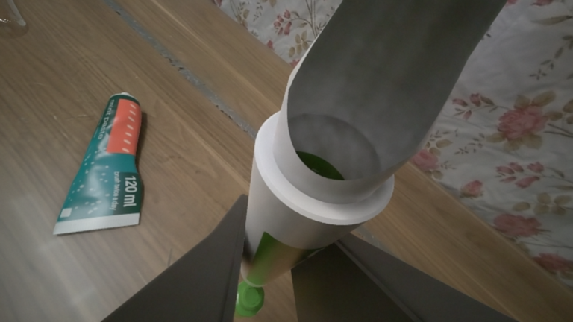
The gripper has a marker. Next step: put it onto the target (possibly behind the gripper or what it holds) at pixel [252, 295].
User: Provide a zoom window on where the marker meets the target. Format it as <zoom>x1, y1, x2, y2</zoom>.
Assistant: <zoom>200, 220, 300, 320</zoom>
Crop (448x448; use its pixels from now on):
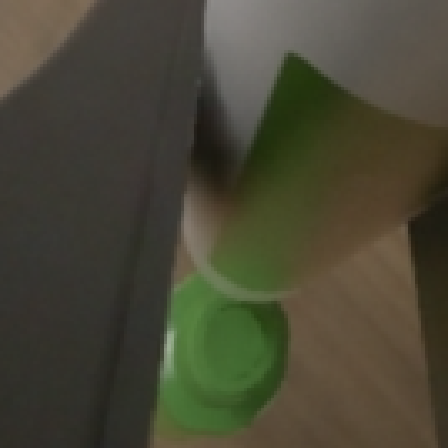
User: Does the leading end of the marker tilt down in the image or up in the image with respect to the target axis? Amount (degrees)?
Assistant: up, 3°
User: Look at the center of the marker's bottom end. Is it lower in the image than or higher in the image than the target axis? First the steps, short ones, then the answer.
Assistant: Leading end at (263, 210), target at (234, 340)
Gap along the axis ≈ 12.5 mm
Pushed straight on, it lands at (237, 231)
Its miss has a component of 109.7 px up in the image
Scale that way ≈ 10.06 px/mm
Offset = 109.7 / 10.06 = 10.9 mm
Final answer: higher
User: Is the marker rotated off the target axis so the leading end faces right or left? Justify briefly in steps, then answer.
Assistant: Leading end at (263, 210)
50 mm back along its center line: (333, 93)
If it were straight, that would be at (440, 63)
The difference has a component of 104.8 px left
At about 14.11 px/mm, that's 104.8 / 14.11 = 7.4 mm
Its back end leans asin(7.4 / 50) = 9° that way, so its leading end points right
Final answer: right
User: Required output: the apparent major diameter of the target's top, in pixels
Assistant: 115 px
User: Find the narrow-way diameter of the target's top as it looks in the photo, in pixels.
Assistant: 92 px
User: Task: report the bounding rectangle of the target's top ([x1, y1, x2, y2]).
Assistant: [187, 286, 280, 398]
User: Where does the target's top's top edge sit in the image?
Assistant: (239, 285)
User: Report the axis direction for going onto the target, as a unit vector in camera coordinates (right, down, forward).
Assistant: [-0.34, 0.59, 0.73]
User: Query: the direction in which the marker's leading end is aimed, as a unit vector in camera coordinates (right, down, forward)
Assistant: [-0.20, 0.57, 0.80]
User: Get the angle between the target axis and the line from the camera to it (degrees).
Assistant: 13°
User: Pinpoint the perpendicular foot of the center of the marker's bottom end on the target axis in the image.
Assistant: (262, 329)
